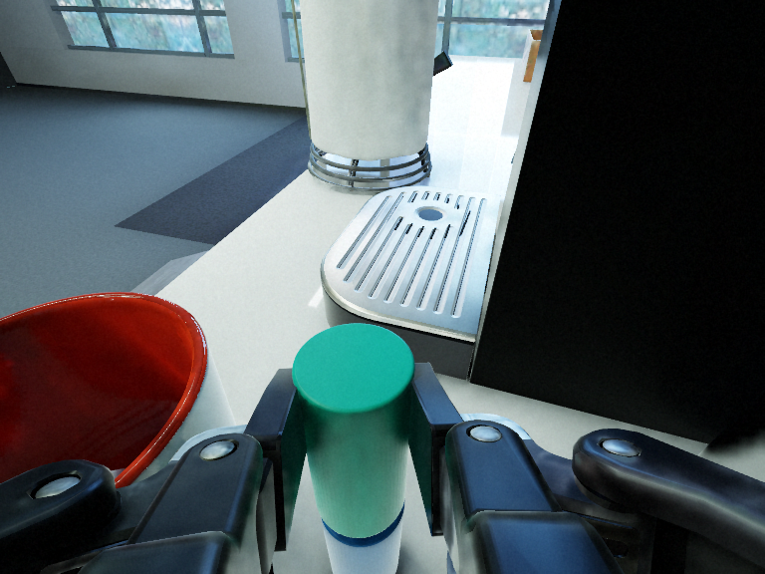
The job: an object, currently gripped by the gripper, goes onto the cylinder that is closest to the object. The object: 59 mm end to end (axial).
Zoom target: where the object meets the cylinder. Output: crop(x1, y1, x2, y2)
crop(220, 294, 500, 574)
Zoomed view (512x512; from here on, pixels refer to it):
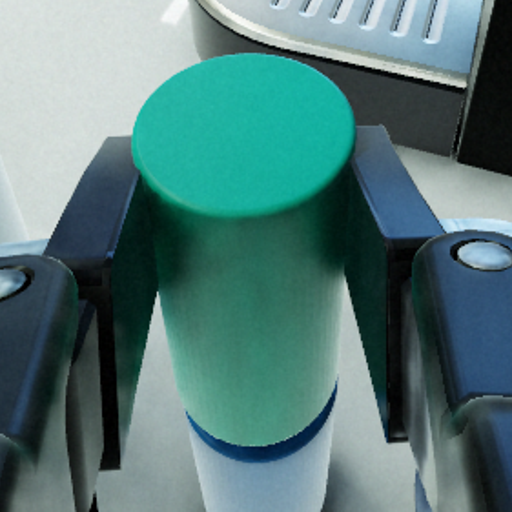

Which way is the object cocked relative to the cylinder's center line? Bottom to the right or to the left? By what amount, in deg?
left, 0.3°

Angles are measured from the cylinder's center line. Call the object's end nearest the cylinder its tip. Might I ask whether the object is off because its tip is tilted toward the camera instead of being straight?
Yes

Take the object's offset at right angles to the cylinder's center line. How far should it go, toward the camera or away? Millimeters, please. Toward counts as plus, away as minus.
-0.8 mm

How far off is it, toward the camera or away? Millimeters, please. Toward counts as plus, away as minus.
+0.8 mm

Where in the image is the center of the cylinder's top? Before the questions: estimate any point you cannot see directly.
(259, 369)

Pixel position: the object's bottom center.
(256, 357)

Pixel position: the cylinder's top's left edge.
(178, 378)

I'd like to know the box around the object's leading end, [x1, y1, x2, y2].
[174, 283, 338, 447]

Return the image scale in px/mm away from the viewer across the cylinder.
5.6

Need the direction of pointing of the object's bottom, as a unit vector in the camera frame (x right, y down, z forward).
[-0.01, 0.82, 0.57]

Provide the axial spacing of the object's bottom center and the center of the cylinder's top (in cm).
0.69 cm

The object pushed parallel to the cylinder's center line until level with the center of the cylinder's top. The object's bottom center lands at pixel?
(258, 374)
